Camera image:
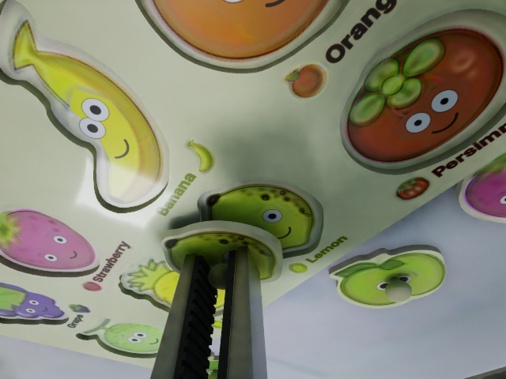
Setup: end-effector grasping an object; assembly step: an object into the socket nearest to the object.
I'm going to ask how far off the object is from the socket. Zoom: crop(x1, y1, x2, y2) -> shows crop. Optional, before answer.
crop(70, 99, 350, 379)
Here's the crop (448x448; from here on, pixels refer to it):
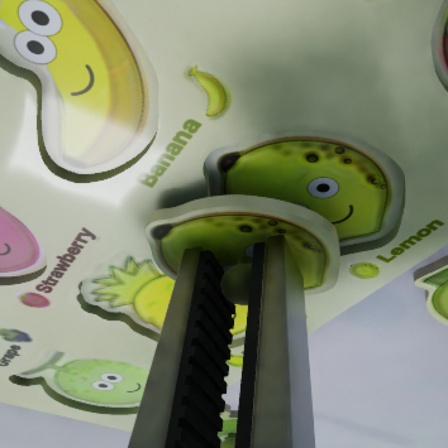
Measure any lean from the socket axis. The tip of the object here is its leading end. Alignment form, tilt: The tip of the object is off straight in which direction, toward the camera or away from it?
The tip is off straight by 5° toward the camera.
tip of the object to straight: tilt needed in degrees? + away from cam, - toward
+5°
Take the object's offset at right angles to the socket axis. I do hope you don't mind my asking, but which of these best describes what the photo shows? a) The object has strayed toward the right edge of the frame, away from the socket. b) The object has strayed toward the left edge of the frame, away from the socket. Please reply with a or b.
b
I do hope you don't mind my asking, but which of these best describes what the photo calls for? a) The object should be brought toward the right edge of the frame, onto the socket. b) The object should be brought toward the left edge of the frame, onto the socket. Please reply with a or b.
a
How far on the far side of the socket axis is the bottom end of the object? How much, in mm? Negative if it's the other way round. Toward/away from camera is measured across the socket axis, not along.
14.3
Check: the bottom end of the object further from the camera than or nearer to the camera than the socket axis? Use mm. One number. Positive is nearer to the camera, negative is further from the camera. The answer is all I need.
-14.3
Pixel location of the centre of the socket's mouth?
x=306, y=200
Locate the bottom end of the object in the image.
x=247, y=249
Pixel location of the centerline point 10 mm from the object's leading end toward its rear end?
x=245, y=283
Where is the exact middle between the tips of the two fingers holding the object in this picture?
x=244, y=274
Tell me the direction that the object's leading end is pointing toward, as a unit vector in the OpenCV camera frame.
[0.00, -0.75, 0.66]
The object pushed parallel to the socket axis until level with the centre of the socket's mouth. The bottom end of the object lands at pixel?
x=248, y=233
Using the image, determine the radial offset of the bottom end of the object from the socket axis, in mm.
21.0
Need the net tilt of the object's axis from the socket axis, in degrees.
5
